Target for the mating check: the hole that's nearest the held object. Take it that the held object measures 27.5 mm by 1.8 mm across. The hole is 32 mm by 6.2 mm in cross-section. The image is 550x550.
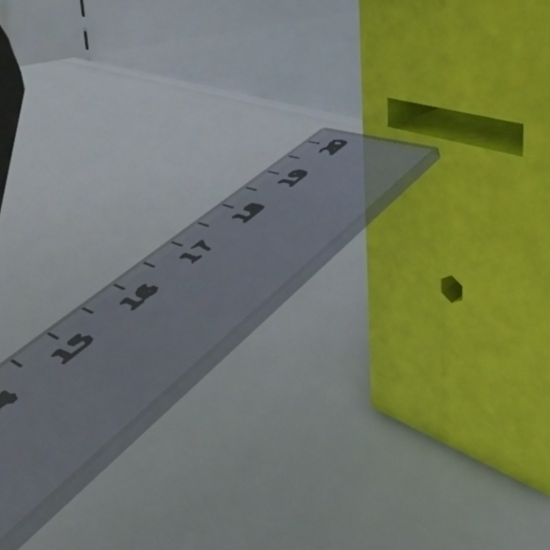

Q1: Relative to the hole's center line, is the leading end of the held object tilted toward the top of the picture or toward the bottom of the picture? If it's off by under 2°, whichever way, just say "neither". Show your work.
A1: Leading end at (379, 140)
50 mm back along its center line: (136, 338)
If it were straight, that would be at (108, 244)
The difference has a component of 100.0 px toward the bottom of the picture
At about 7.94 px/mm, that's 100.0 / 7.94 = 12.6 mm
Its tail end leans asin(12.6 / 50) = 15° that way, so its leading end points toward the top of the picture
Final answer: Up
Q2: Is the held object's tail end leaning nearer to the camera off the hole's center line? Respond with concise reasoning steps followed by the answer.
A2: If it were straight, the held object would be seen about 45° from end-on
It's seen about 53° from end-on
Its tail end leans 53 - 45 = 8° further from the camera, so its leading end points nearer to the camera
Final answer: No
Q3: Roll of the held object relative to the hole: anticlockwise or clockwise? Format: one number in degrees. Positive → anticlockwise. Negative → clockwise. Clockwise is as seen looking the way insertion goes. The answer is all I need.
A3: 3
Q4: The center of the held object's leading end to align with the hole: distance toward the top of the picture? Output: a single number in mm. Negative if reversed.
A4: -2.2
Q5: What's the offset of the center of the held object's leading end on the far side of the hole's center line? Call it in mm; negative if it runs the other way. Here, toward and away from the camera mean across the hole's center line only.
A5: 3.7
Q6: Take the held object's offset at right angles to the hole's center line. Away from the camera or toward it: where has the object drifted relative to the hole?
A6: Away from it
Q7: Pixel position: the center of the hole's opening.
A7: (451, 125)
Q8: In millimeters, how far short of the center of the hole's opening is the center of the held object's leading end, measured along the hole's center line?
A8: 15.6 mm
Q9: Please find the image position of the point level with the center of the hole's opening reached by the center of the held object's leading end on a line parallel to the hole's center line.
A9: (433, 120)
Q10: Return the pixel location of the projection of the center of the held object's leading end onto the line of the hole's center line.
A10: (398, 146)
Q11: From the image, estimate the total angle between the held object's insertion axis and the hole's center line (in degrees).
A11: 16°
